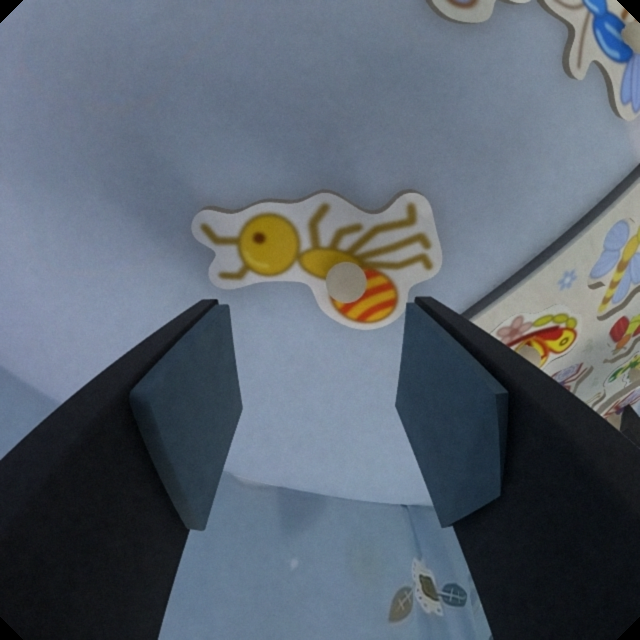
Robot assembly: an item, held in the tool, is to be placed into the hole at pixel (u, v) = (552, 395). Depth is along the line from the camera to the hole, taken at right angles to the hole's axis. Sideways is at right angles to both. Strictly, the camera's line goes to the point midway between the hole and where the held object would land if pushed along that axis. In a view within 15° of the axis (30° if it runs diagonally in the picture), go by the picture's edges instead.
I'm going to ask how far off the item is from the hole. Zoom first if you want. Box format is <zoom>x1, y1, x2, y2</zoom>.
<zoom>400, 220, 640, 460</zoom>
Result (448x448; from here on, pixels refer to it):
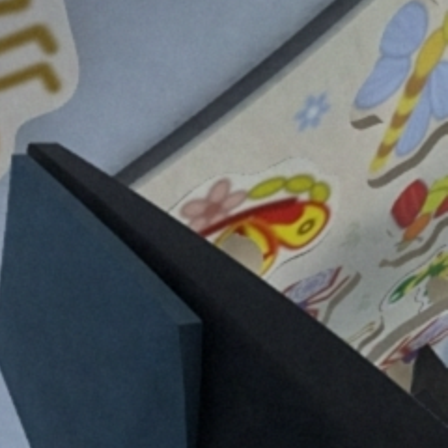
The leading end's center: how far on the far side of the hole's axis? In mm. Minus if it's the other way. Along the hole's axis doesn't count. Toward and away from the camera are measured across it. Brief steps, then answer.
Leading end at (388, 360), hole at (283, 327)
Gap along the axis ≈ 35.3 mm
Pushed straight in, it lands at (340, 273)
Its miss has a component of 11.4 px towards the camera
Scale that way ≈ 0.96 px/mm
Offset = 11.4 / 0.96 = 11.9 mm
Answer: -11.9
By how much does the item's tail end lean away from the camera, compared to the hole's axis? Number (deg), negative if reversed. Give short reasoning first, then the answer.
If it were straight, the item would be seen about 78° from end-on
It's seen about 79° from end-on
Its tail end leans 79 - 78 = 1° away from the camera, so its leading end points towards the camera
Answer: 1
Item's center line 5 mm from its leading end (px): (395, 373)
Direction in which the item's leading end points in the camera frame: [-0.02, -0.69, 0.73]
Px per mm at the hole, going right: 2.7
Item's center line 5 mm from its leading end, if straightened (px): (395, 373)
